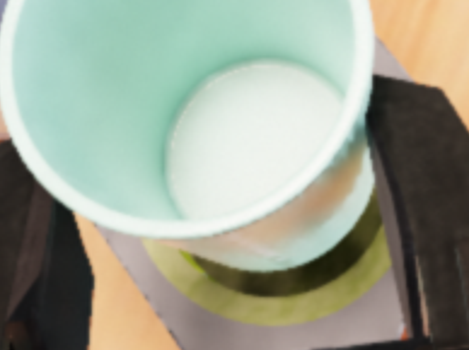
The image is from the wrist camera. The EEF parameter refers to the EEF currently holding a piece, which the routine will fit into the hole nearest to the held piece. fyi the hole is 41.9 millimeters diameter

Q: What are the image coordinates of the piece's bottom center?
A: (265, 159)
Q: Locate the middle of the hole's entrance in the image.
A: (270, 176)
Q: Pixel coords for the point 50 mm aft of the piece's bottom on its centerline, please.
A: (204, 79)
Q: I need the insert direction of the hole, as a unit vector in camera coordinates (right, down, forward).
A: [0.16, 0.28, 0.95]
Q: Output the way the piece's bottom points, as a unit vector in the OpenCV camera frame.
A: [0.23, 0.34, 0.91]
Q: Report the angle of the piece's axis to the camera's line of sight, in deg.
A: 15 degrees
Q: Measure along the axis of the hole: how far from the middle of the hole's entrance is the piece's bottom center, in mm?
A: Hard to tell from nearly end-on: roughly 11 to 37 mm. A side view would help.
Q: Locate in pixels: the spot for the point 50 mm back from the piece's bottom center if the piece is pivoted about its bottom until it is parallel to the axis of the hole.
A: (230, 105)
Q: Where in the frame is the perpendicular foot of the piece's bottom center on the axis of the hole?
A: (262, 163)
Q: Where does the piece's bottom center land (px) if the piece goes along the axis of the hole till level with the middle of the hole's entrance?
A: (273, 172)
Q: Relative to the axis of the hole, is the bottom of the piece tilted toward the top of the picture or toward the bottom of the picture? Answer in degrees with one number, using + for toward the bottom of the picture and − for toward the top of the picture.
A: 4
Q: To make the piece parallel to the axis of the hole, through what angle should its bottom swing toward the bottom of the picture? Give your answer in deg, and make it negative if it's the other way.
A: -4
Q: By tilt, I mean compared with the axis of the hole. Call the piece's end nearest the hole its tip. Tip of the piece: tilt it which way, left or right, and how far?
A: 4° to the left
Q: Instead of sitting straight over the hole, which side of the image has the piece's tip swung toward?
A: Right
